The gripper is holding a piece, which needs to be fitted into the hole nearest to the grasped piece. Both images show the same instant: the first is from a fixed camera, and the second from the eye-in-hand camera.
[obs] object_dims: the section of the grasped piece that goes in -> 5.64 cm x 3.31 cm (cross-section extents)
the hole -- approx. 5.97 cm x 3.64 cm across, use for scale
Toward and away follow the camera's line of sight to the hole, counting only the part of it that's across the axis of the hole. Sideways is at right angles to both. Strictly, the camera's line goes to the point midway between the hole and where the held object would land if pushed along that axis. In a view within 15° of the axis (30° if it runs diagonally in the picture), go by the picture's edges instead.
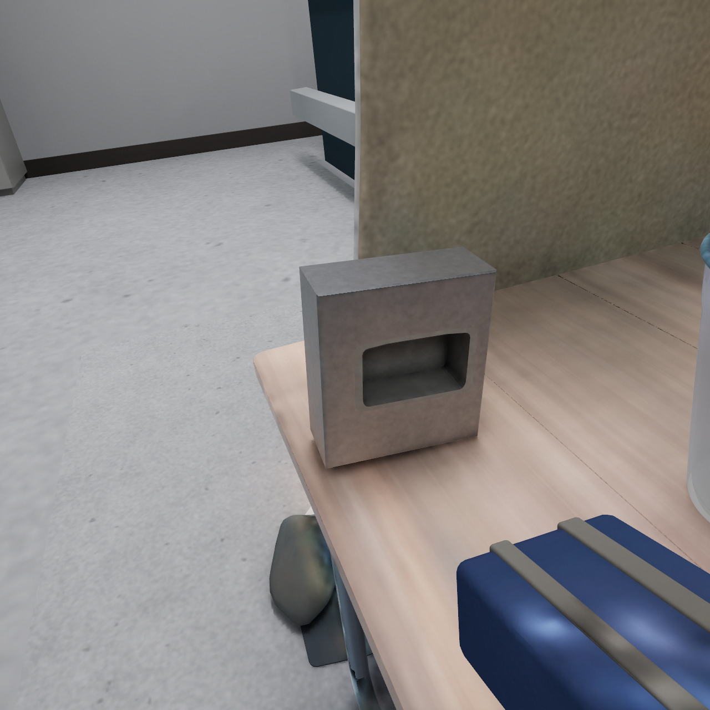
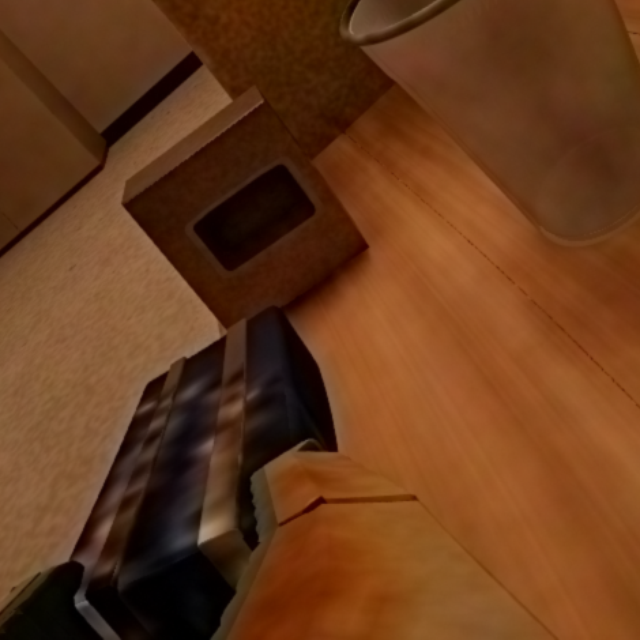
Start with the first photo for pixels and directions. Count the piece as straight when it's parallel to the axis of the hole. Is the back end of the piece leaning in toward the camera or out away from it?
toward

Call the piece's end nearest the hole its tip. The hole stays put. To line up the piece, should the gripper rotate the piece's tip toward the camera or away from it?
Rotate the tip 11° toward the camera.

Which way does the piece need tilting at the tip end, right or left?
Right

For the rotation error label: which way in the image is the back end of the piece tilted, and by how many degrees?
Right, 12°

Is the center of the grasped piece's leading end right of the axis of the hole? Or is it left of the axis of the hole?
Left

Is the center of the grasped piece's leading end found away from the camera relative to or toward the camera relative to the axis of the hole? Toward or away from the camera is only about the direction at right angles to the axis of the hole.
Toward

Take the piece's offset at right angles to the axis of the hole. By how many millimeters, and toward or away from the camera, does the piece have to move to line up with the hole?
18.4 mm away from the camera.

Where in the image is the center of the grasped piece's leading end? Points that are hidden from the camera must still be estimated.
(534, 576)

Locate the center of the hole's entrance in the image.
(416, 369)

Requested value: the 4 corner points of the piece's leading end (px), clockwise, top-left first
(452, 555), (606, 505), (604, 594), (457, 651)

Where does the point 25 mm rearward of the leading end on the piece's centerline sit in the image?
(595, 629)

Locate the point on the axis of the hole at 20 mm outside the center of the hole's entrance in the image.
(432, 389)

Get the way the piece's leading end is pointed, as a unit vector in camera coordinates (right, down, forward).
[-0.36, -0.21, 0.91]

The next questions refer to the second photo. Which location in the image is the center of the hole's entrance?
(254, 218)

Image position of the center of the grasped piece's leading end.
(231, 376)

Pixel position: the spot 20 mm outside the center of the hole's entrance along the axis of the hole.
(258, 233)

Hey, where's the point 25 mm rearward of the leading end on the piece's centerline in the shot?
(229, 402)

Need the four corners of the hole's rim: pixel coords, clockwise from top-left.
(189, 225), (280, 160), (318, 211), (228, 273)

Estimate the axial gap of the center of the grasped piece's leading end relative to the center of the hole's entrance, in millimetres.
138.7 mm

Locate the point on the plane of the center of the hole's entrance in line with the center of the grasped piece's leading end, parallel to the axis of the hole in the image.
(215, 226)

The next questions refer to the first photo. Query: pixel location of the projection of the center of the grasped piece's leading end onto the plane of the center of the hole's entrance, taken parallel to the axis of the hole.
(382, 359)
